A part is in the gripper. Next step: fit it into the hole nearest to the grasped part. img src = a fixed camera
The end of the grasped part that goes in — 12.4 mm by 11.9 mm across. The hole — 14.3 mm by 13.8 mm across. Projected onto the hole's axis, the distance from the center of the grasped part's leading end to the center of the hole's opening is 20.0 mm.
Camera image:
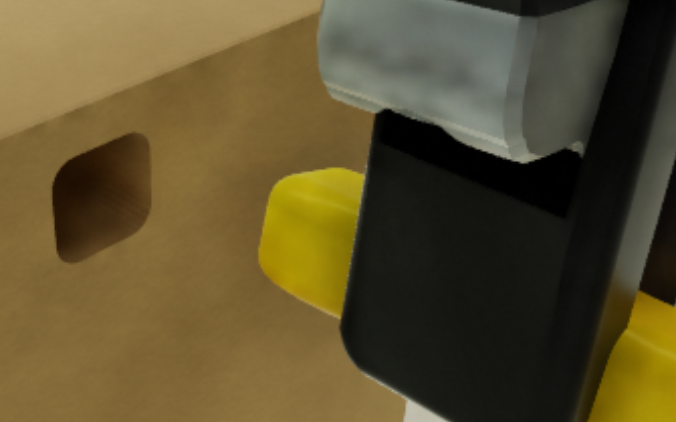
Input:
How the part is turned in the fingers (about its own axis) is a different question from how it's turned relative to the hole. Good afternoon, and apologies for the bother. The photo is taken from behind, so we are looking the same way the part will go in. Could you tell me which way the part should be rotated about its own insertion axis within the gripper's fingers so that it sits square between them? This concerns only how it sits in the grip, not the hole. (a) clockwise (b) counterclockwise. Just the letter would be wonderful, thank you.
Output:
b

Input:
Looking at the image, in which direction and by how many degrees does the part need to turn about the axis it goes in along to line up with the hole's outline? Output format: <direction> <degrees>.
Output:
counterclockwise 14

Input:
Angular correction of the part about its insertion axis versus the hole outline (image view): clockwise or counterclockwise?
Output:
counterclockwise

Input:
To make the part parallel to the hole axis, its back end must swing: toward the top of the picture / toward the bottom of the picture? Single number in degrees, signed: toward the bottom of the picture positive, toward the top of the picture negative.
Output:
+1

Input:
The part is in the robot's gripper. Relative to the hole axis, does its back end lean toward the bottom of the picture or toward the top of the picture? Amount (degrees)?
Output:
Up, 1°

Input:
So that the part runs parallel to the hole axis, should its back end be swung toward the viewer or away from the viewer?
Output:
Away

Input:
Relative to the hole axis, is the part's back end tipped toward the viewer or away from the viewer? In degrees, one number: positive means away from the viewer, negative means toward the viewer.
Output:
-2

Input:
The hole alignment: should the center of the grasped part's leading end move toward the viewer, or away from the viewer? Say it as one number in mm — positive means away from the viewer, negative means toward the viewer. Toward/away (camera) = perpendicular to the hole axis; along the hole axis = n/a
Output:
-4.7

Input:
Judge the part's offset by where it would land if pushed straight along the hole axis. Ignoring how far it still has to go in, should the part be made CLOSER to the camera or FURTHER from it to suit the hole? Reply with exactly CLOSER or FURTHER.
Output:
CLOSER
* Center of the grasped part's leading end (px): [290, 215]
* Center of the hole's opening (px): [104, 198]
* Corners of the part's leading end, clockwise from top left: [264, 172], [333, 161], [313, 254], [245, 272]
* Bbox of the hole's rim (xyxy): [51, 133, 151, 262]
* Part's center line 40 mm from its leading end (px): [670, 398]
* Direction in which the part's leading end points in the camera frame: [-0.64, -0.36, 0.68]
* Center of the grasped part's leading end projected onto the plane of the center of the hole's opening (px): [162, 149]
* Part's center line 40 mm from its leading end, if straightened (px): [668, 412]
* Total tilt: 3°
